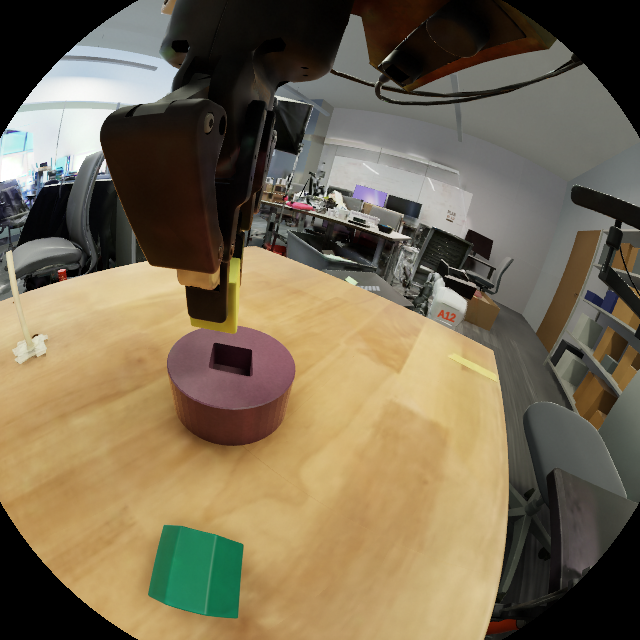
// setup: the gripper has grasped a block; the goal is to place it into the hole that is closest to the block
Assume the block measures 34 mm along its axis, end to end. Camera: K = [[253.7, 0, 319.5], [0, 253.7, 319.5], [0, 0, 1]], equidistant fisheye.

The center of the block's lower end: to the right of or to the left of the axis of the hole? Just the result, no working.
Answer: left
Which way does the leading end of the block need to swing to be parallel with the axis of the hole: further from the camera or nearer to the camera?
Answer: nearer
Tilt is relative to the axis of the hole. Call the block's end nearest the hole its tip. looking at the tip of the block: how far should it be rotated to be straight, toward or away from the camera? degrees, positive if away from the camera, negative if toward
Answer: -10°
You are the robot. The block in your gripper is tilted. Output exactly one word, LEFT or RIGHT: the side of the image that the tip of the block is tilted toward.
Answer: RIGHT
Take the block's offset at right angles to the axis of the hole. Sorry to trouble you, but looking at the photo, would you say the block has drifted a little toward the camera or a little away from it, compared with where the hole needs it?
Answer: toward
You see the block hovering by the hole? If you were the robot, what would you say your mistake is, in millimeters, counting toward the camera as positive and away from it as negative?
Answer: +2.1 mm
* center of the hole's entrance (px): (231, 358)
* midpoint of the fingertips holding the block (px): (216, 301)
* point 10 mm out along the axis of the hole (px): (232, 347)
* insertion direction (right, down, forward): [-0.23, 0.86, 0.45]
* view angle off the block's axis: 51°
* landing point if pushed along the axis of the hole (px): (215, 359)
